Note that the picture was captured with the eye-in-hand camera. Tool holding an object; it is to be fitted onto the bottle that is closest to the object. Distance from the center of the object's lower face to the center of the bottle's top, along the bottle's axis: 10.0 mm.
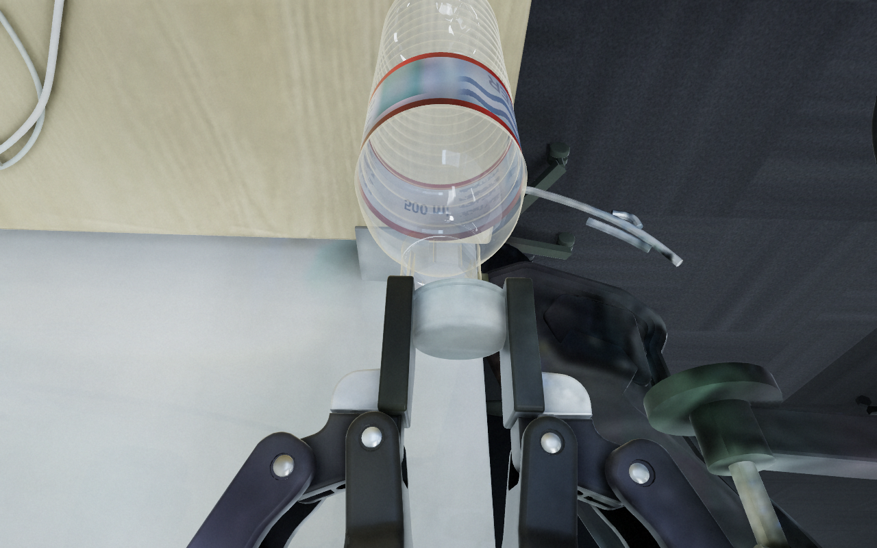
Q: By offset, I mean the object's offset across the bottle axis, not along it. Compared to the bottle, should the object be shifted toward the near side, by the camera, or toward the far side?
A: Toward the far side, 3 mm.
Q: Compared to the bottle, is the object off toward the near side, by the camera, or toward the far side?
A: Toward the near side, 3 mm.
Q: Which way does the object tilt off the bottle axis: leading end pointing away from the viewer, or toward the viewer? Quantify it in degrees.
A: toward, 10°
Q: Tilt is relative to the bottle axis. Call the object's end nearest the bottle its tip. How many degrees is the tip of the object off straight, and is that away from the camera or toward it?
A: 10°, toward the camera
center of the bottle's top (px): (440, 285)
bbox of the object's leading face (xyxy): [408, 277, 510, 325]
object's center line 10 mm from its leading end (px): (459, 335)
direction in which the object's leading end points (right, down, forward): [0.01, -0.85, 0.53]
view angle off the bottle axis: 50°
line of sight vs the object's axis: 62°
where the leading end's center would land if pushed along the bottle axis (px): (458, 277)
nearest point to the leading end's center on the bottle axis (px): (440, 311)
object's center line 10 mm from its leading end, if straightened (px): (460, 332)
